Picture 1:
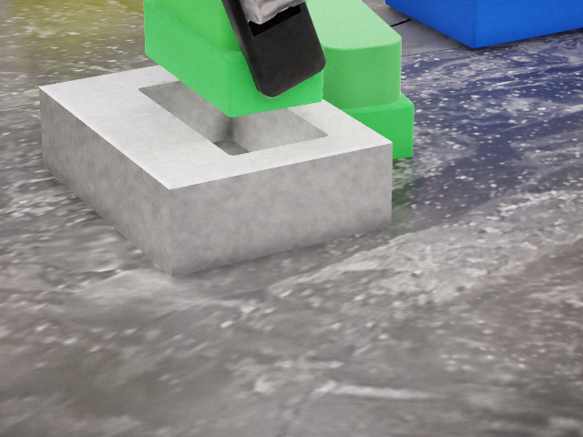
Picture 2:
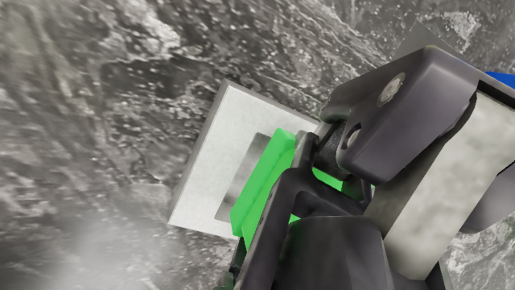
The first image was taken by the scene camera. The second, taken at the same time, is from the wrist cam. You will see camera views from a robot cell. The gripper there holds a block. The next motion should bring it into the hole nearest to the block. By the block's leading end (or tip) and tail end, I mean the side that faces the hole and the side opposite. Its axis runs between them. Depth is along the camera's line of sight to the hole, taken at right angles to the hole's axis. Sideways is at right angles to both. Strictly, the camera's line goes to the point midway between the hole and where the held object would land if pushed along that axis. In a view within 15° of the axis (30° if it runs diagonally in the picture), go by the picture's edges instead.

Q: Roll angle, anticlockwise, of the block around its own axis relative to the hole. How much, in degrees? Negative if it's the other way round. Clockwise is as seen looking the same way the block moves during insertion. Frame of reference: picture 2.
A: -2
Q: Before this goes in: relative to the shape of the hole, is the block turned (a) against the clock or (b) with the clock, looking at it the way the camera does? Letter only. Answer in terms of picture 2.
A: b
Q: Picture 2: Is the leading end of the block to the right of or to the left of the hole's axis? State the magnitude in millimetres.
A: 10.5 mm right
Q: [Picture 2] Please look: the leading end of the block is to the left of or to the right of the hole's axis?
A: right
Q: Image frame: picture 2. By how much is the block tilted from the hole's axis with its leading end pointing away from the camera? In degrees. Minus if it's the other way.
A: -1
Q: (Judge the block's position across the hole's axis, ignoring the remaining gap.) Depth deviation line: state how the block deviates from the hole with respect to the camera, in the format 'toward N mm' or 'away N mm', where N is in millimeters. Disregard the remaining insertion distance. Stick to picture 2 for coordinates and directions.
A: toward 2.3 mm
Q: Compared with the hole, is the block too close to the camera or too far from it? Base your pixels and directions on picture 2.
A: Too close
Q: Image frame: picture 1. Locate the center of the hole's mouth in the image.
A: (230, 111)
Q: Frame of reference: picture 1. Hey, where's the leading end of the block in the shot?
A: (231, 76)
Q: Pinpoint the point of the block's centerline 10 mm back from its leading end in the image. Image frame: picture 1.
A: (231, 46)
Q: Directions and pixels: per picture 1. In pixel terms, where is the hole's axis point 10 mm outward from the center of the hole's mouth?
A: (229, 80)
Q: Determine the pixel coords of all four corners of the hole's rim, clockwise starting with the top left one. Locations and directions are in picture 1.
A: (136, 88), (229, 71), (330, 135), (230, 156)
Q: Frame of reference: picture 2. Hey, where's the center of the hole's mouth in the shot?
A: (257, 185)
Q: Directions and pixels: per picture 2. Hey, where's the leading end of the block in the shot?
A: (273, 181)
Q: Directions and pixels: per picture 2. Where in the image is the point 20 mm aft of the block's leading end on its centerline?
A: (283, 200)
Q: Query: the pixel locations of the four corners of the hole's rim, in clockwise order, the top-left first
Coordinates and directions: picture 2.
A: (256, 131), (302, 150), (257, 230), (213, 219)
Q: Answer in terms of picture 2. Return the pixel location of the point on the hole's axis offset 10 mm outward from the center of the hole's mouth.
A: (260, 193)
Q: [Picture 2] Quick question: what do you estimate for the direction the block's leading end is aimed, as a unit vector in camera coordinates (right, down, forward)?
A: [-0.21, -0.39, 0.90]
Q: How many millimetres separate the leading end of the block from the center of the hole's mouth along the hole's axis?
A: 7.3 mm
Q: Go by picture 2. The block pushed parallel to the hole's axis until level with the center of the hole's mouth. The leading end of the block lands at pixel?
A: (270, 175)
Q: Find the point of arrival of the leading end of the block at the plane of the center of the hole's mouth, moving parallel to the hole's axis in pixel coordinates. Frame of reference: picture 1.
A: (231, 99)
